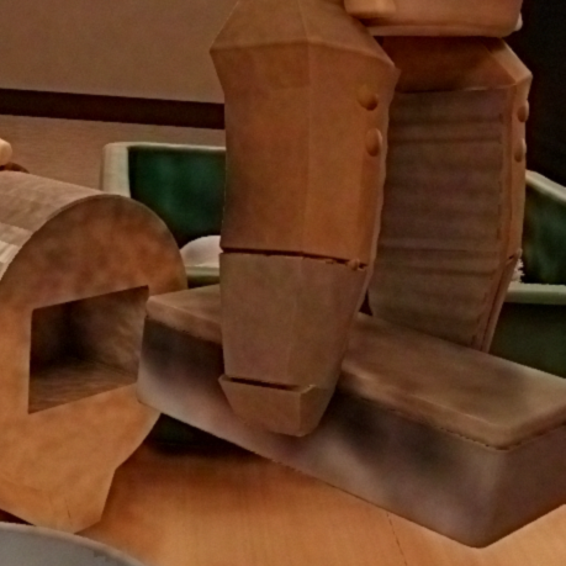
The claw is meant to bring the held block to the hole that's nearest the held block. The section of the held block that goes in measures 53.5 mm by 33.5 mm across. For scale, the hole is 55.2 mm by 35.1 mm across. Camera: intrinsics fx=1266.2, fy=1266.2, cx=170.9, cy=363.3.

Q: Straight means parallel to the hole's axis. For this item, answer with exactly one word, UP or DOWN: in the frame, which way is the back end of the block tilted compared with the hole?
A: DOWN
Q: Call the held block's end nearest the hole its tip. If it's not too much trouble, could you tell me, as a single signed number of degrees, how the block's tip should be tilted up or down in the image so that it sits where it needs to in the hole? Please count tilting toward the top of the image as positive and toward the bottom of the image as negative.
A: -3°
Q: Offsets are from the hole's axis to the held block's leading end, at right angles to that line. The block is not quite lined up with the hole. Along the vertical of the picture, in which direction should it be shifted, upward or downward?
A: Downward
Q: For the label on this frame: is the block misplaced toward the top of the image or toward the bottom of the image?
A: Top
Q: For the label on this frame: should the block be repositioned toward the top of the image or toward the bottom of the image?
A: Bottom
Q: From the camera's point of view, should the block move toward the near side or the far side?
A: Toward the near side.
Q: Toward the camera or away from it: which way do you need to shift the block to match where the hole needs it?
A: Toward
